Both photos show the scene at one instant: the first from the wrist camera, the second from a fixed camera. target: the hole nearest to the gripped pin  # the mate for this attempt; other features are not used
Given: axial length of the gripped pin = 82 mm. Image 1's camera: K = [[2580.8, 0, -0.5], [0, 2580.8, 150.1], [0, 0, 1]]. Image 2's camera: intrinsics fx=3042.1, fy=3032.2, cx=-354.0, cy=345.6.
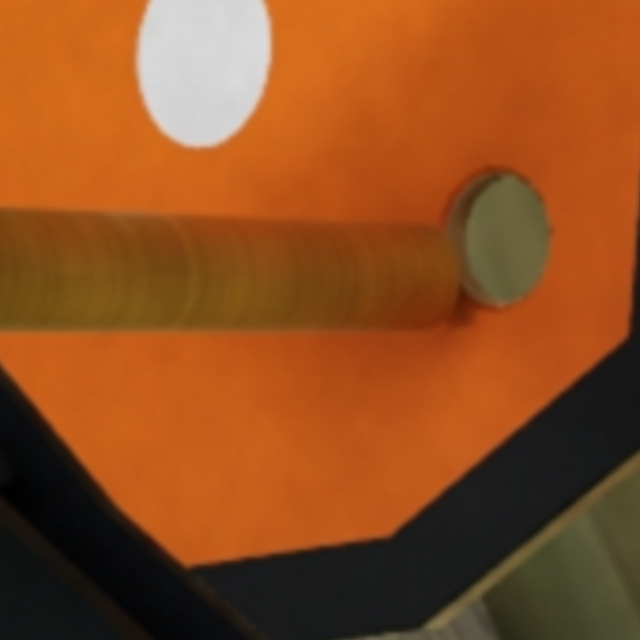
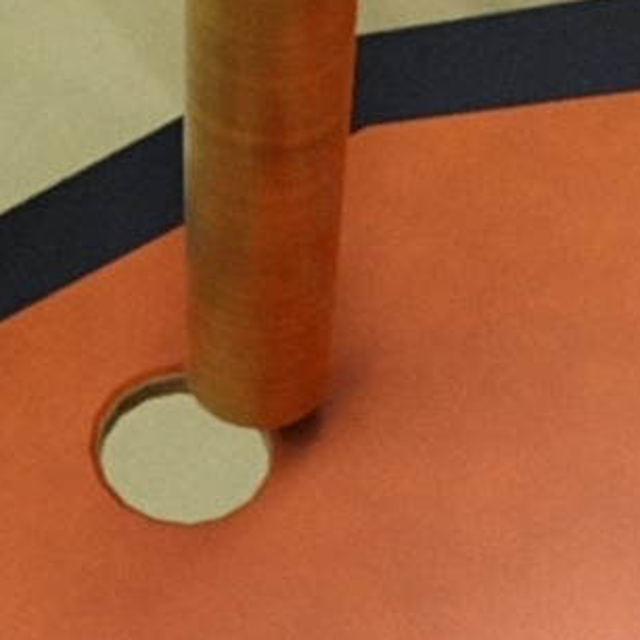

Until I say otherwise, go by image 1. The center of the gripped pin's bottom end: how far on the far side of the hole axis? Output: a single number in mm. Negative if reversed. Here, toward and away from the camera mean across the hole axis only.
4
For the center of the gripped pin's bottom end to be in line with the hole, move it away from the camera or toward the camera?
Toward
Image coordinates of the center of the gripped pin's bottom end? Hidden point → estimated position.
(431, 277)
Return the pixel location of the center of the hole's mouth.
(493, 239)
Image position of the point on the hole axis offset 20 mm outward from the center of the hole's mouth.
(302, 232)
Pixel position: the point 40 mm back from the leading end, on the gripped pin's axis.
(17, 270)
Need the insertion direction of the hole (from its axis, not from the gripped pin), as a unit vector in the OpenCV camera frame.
[0.77, 0.04, 0.63]
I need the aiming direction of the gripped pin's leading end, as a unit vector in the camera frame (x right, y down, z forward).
[0.77, 0.04, 0.64]
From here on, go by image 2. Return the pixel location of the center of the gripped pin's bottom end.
(257, 382)
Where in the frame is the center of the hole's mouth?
(185, 443)
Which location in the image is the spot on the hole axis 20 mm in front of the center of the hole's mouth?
(187, 246)
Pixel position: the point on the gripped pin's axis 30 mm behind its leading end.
(268, 54)
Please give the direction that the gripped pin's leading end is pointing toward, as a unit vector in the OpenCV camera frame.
[0.15, 0.53, 0.83]
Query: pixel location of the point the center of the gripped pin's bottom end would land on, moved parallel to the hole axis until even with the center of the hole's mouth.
(255, 403)
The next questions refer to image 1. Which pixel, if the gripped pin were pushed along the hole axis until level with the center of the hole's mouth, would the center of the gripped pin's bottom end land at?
(452, 277)
